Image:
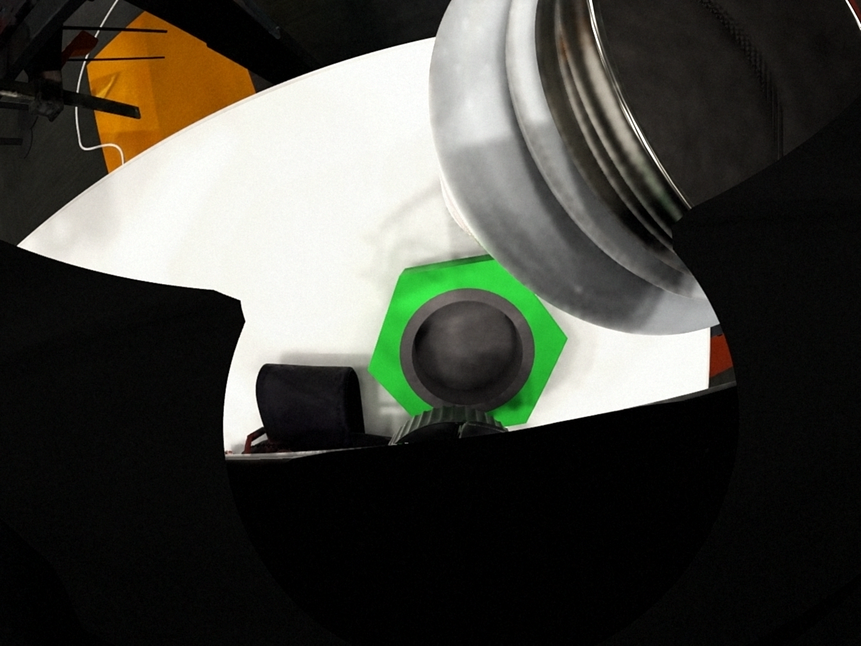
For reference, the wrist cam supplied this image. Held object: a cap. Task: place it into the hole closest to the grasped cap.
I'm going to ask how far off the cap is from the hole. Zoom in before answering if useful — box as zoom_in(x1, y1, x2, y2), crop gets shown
zoom_in(250, 250, 590, 590)
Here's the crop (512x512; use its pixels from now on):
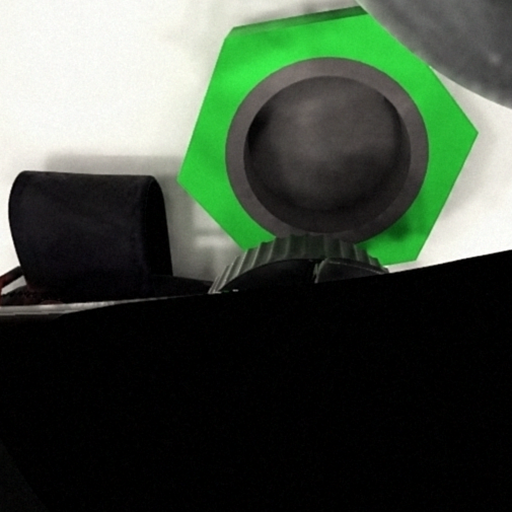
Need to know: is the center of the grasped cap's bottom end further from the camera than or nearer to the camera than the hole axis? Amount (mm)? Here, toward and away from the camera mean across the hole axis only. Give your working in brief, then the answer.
Leading end at (305, 329), hole at (327, 158)
Gap along the axis ≈ 71.6 mm
Pushed straight in, it lands at (304, 230)
Its miss has a component of 70.4 px further from the camera
Scale that way ≈ 2.14 px/mm
Offset = 70.4 / 2.14 = 32.9 mm
Final answer: 32.9 mm further
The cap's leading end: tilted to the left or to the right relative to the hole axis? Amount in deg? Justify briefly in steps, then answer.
Leading end at (305, 329)
10 mm back along its center line: (305, 343)
If it were straight, that would be at (305, 347)
The difference has a component of 0.2 px to the left
At about 3.18 px/mm, that's 0.2 / 3.18 = 0.1 mm
Its tail end leans asin(0.1 / 10) = 1° that way, so its leading end points to the right
Final answer: 1 degree right
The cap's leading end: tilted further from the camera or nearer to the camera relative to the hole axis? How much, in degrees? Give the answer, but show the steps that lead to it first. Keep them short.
Leading end at (305, 329)
10 mm back along its center line: (305, 343)
If it were straight, that would be at (305, 347)
The difference has a component of 3.8 px nearer to the camera
At about 2.42 px/mm, that's 3.8 / 2.42 = 1.6 mm
Its tail end leans asin(1.6 / 10) = 9° that way, so its leading end points further from the camera
Final answer: 9 degrees further
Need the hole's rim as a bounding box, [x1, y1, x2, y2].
[244, 76, 410, 232]
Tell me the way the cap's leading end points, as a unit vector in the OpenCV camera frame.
[0.06, -0.12, 0.99]
